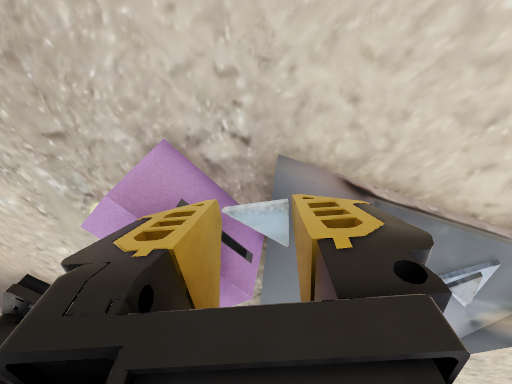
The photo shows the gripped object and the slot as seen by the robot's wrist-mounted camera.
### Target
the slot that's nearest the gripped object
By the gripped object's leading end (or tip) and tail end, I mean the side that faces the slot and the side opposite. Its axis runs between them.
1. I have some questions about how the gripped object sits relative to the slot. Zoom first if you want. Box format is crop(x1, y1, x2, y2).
crop(150, 120, 350, 320)
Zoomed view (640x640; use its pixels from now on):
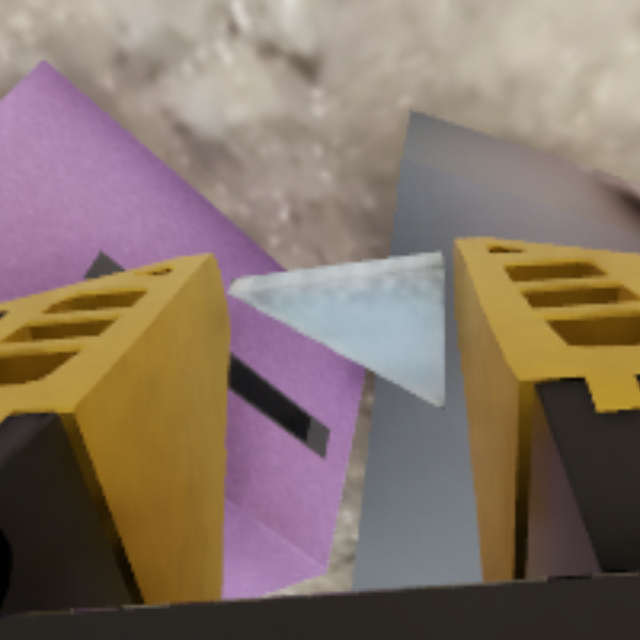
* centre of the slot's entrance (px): [217, 361]
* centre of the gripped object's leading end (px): [342, 348]
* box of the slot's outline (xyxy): [109, 271, 311, 444]
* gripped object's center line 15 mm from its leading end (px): [402, 293]
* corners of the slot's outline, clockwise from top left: [122, 271], [311, 418], [305, 444], [109, 294]
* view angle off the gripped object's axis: 55.4°
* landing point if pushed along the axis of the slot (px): [245, 403]
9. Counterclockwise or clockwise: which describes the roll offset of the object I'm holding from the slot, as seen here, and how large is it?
Counterclockwise, 6.6°.
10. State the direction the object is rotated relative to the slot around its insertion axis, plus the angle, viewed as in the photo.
counterclockwise, 6.6°
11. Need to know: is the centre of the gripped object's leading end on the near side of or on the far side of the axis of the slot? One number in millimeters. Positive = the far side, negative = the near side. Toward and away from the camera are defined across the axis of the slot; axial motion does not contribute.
0.8
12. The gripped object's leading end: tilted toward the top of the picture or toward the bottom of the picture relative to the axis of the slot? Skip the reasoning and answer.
down
